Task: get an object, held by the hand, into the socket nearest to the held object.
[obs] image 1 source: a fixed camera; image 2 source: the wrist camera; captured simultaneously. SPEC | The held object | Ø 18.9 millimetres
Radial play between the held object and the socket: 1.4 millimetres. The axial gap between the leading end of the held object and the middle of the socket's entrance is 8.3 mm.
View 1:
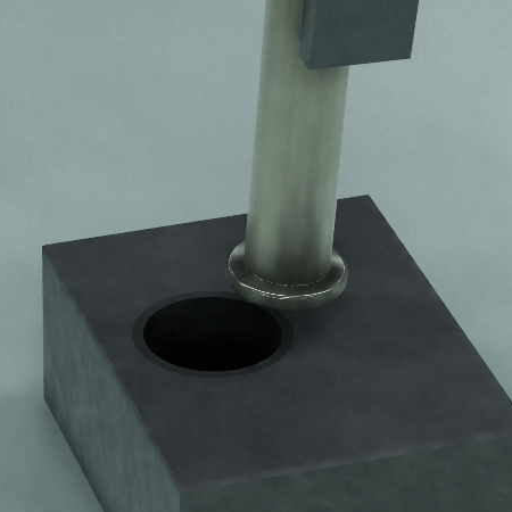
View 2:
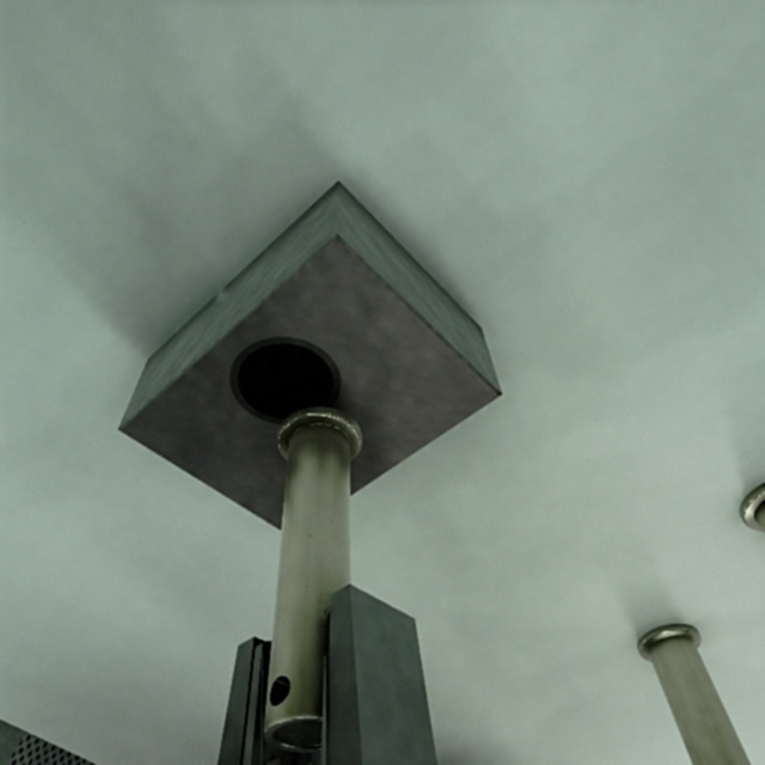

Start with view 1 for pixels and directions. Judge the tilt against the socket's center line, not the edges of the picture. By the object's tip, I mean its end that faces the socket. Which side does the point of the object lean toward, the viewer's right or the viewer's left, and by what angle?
The viewer's left, 3.0°
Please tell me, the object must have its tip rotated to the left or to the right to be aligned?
To the right.
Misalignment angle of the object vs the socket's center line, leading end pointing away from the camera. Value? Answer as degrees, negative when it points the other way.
1.2
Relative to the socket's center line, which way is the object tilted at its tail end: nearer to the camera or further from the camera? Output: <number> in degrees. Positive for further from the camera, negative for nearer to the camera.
-1.2
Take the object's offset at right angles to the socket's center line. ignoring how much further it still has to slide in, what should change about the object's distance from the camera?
make it closer
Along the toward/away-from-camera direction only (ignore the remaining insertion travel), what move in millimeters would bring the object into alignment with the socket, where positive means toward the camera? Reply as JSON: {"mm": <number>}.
{"mm": 3.4}
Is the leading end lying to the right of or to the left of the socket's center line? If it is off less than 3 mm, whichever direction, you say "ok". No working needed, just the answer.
right
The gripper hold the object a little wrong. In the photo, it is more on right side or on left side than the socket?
Right side
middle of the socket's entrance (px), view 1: (212, 333)
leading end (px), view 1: (285, 278)
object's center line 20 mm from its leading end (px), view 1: (295, 167)
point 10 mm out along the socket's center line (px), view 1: (213, 278)
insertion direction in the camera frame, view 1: [-0.01, 0.83, 0.56]
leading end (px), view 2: (319, 435)
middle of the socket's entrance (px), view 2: (285, 383)
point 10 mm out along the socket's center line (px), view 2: (282, 411)
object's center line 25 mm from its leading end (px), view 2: (316, 526)
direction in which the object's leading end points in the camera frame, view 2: [-0.05, -0.65, 0.76]
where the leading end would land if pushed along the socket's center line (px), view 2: (320, 412)
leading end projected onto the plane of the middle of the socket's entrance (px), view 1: (284, 323)
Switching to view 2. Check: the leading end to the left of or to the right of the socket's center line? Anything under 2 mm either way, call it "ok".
right
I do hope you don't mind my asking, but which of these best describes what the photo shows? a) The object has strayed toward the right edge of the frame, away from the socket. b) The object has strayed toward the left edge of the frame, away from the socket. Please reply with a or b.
a
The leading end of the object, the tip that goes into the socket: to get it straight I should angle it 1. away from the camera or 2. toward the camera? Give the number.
1
